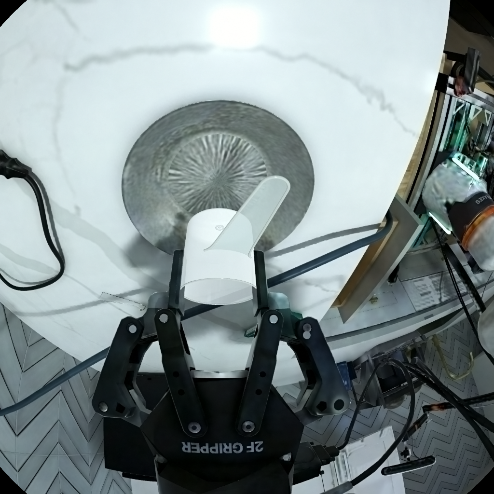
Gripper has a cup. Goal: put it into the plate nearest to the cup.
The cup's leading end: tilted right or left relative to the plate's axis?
right
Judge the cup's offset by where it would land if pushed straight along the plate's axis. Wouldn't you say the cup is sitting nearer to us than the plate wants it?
No
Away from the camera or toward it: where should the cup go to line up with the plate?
Toward it
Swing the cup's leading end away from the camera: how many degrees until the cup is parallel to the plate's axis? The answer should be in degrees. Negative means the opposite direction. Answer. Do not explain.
13
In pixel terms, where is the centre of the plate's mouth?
[219, 200]
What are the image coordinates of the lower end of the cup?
[219, 226]
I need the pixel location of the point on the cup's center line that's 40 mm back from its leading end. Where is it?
[218, 280]
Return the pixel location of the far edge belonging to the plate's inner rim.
[223, 262]
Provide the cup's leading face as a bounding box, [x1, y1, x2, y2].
[188, 206, 250, 243]
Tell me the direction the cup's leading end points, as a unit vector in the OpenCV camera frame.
[-0.05, -0.86, 0.51]
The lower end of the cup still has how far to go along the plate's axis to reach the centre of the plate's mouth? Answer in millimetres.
6.8 mm
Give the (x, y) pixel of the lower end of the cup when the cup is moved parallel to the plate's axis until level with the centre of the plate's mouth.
[219, 220]
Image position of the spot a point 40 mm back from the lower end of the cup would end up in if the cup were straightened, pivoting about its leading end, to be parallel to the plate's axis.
[223, 273]
